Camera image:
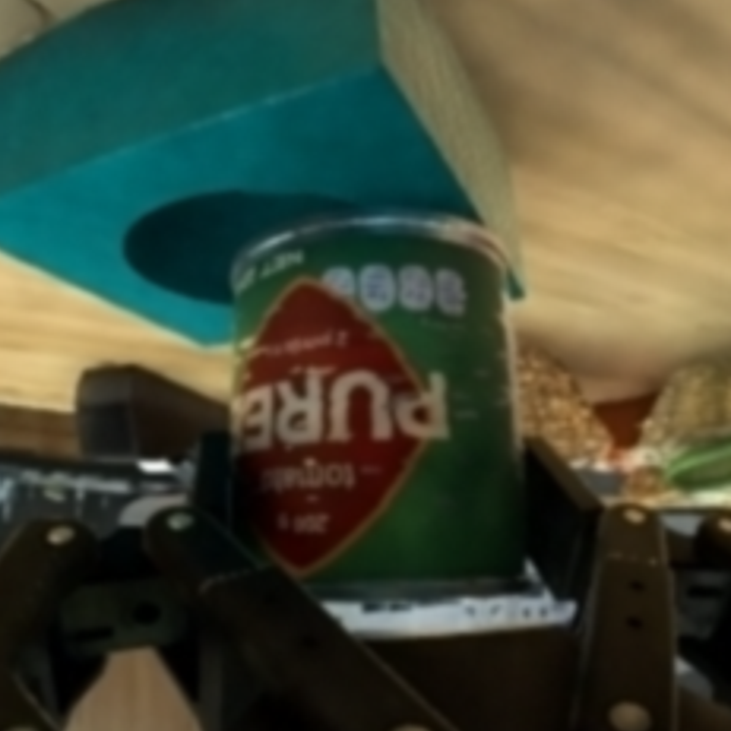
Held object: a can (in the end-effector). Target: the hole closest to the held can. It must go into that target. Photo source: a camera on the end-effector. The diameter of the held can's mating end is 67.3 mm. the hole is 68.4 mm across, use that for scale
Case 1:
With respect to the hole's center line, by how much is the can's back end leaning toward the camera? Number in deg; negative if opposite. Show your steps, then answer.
If it were straight, the can would be seen about 67° from end-on
It's seen about 66° from end-on
Its back end leans 67 - 66 = 1° toward the camera, so its leading end points away from the camera
So: 1
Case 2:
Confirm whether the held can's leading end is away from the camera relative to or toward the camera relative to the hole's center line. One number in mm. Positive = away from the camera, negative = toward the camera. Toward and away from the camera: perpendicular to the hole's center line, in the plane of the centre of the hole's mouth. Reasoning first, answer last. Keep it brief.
Leading end at (370, 273), hole at (265, 259)
Gap along the axis ≈ 2.1 mm
Pushed straight in, it lands at (369, 265)
Its miss has a component of 6.0 px away from the camera
Scale that way ≈ 1.67 px/mm
Offset = 6.0 / 1.67 = 3.6 mm
So: 3.6
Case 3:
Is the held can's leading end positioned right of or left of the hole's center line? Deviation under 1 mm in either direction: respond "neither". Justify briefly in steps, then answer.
Leading end at (370, 273), hole at (265, 259)
Gap along the axis ≈ 2.1 mm
Pushed straight in, it lands at (369, 265)
Its miss has a component of 104.4 px right
Scale that way ≈ 4.15 px/mm
Offset = 104.4 / 4.15 = 25.2 mm
So: right
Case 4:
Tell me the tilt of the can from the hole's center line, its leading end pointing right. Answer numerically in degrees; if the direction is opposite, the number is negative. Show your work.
Leading end at (370, 273)
50 mm back along its center line: (375, 481)
If it were straight, that would be at (373, 481)
The difference has a component of 2.3 px right
At about 4.46 px/mm, that's 2.3 / 4.46 = 0.5 mm
Its back end leans asin(0.5 / 50) = 1° that way, so its leading end points left
So: -1
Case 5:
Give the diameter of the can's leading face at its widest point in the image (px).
278 px
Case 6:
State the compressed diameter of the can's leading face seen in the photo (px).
114 px
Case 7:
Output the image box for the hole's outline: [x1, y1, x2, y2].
[122, 189, 408, 308]
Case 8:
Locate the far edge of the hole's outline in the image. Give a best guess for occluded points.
(274, 308)
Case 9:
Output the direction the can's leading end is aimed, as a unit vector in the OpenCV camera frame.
[0.03, -0.95, 0.32]
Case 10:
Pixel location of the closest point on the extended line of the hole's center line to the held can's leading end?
(265, 267)
